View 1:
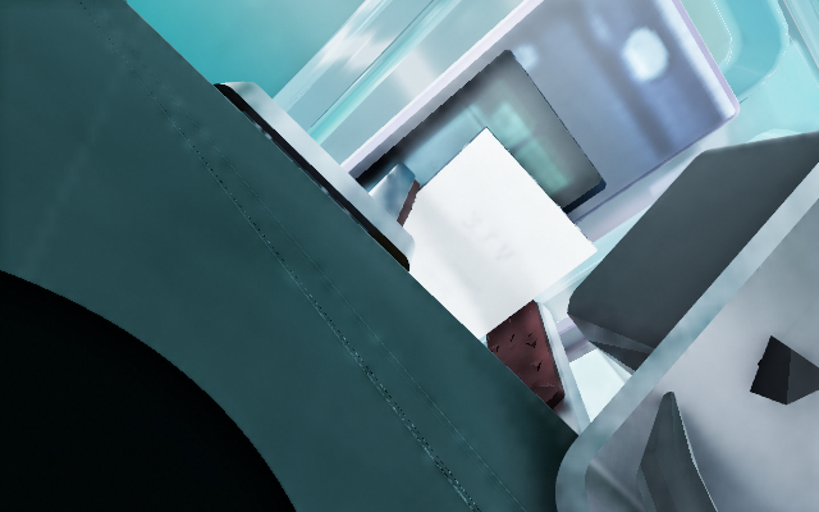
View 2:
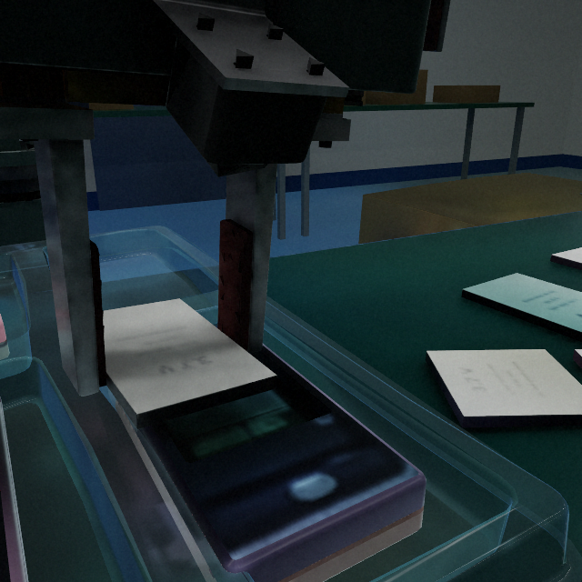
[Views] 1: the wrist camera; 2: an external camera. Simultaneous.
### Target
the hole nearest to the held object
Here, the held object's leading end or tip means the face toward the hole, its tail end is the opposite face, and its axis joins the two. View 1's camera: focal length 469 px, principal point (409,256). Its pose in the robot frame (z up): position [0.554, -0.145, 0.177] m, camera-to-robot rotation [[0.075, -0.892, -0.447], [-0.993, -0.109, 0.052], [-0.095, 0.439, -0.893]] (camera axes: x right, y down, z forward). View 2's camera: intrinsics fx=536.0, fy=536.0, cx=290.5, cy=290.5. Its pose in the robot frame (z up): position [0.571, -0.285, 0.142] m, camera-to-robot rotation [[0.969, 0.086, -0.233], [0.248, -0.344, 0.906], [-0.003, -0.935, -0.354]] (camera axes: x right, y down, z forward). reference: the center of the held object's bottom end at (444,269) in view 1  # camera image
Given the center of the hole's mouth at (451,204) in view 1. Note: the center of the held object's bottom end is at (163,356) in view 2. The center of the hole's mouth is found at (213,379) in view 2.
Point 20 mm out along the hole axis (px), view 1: (449,233)
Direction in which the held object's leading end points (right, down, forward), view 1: [0.12, -0.37, 0.92]
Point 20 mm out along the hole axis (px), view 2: (210,321)
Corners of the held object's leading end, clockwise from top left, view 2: (66,328), (179,309), (276,388), (137,430)
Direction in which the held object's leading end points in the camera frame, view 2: [-0.07, 0.94, 0.34]
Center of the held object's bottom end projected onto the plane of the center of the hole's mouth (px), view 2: (164,373)
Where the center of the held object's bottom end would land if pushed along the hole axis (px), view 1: (444,259)

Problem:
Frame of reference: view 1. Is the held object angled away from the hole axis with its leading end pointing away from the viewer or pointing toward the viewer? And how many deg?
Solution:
4° away

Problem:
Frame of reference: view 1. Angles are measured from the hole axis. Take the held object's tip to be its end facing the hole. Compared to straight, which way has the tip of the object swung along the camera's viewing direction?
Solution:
Away from the camera

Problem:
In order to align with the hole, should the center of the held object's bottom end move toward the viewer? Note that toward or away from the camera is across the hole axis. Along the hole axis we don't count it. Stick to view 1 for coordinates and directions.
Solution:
Yes

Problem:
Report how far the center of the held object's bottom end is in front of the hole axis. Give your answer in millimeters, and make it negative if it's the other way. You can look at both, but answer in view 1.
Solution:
-16.8

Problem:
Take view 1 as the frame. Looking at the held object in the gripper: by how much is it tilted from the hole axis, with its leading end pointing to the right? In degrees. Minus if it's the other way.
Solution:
1

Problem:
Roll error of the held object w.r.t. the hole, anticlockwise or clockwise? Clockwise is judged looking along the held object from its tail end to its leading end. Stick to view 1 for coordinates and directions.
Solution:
Anticlockwise

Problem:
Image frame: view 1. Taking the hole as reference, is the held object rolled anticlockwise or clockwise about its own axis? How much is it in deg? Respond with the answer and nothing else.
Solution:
4° anticlockwise

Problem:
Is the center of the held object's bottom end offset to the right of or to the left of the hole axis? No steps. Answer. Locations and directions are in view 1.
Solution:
Left
